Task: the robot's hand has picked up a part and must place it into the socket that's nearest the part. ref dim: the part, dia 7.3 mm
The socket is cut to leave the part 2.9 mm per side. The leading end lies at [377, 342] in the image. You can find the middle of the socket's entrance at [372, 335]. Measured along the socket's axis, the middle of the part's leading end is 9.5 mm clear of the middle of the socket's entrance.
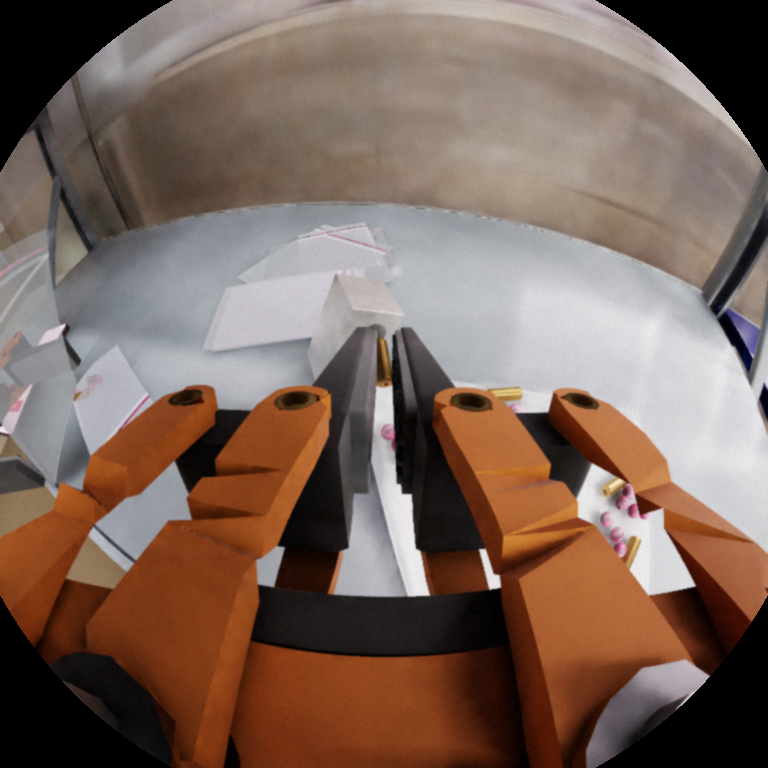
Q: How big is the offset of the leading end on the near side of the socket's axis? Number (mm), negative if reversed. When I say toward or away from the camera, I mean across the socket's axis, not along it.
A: 5.5
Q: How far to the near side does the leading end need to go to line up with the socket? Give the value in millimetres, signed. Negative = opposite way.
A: -5.5
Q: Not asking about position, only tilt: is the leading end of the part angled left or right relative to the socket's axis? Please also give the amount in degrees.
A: Right, 13.8°
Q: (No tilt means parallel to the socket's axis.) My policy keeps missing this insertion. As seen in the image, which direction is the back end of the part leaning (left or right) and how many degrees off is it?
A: Left, 13.8 degrees
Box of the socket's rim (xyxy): [358, 324, 386, 345]
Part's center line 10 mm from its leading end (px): [381, 363]
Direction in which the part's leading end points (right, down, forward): [-0.15, -0.89, 0.43]
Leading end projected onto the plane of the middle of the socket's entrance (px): [370, 326]
